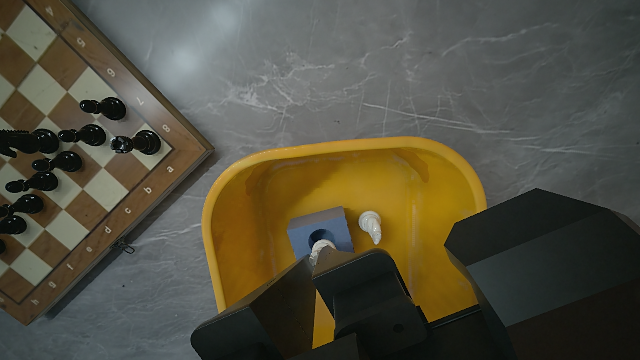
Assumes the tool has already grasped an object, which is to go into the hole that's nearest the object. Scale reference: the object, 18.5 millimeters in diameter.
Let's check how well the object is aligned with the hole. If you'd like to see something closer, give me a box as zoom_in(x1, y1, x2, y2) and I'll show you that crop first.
zoom_in(270, 200, 370, 300)
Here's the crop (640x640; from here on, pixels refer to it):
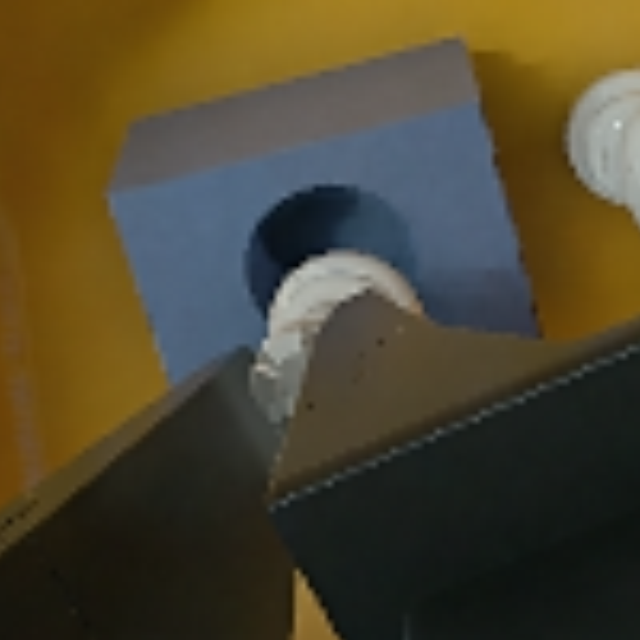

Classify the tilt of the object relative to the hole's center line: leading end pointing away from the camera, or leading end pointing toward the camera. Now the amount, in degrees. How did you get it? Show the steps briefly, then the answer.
Leading end at (348, 330)
10 mm back along its center line: (334, 347)
If it were straight, that would be at (350, 376)
The difference has a component of 26.0 px toward the camera
At about 8.16 px/mm, that's 26.0 / 8.16 = 3.2 mm
Its rear end leans asin(3.2 / 10) = 19° that way, so its leading end points away from the camera
Answer: Away, 19°

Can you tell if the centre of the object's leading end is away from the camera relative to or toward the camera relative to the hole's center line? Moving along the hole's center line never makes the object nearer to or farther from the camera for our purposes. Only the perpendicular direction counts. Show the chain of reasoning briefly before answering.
Leading end at (348, 330), hole at (332, 266)
Gap along the axis ≈ 4.8 mm
Pushed straight in, it lands at (348, 310)
Its miss has a component of 43.7 px away from the camera
Scale that way ≈ 7.62 px/mm
Offset = 43.7 / 7.62 = 5.7 mm
Answer: Away

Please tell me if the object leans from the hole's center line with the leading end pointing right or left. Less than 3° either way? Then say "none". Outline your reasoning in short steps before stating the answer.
Leading end at (348, 330)
10 mm back along its center line: (334, 347)
If it were straight, that would be at (350, 376)
The difference has a component of 14.9 px left
At about 9.0 px/mm, that's 14.9 / 9.0 = 1.7 mm
Its rear end leans asin(1.7 / 10) = 10° that way, so its leading end points right
Answer: Right

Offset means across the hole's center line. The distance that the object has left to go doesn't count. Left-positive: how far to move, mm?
1.8 mm

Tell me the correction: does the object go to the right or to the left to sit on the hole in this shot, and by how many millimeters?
To the left, 1.8 millimeters
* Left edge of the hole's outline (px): (244, 268)
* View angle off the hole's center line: 27°
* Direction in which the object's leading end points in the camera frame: [0.18, 0.11, 0.98]
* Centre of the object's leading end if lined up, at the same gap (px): (332, 286)
